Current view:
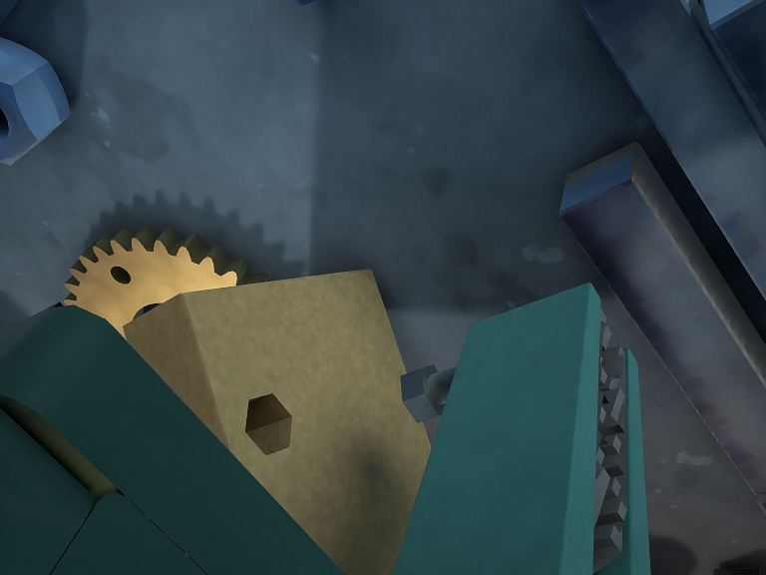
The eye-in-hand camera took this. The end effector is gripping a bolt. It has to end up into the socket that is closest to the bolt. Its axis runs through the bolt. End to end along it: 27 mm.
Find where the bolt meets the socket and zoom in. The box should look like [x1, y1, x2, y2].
[210, 295, 490, 575]
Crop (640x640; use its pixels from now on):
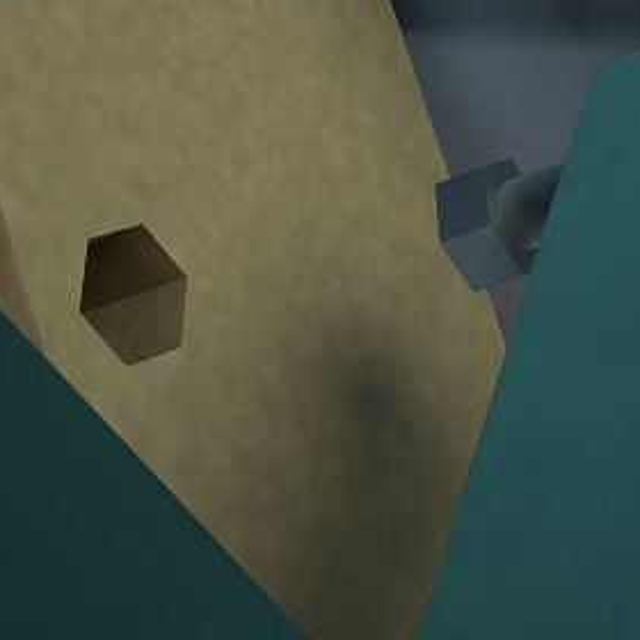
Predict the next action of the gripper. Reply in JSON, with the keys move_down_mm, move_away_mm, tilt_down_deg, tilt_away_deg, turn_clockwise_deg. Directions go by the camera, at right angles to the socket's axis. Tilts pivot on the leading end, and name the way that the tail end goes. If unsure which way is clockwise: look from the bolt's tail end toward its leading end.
{"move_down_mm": -4.2, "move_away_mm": -14.2, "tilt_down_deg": 2, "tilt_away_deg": -11, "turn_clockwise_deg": 0}
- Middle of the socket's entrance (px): (135,293)
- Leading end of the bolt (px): (468,233)
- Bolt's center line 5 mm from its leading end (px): (517,215)
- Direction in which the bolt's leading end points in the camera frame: [-0.82, 0.37, 0.44]
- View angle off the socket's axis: 40.9 degrees
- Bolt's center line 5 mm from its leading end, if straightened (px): (512,219)
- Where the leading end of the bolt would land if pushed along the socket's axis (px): (256,301)
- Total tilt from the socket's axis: 11.5 degrees
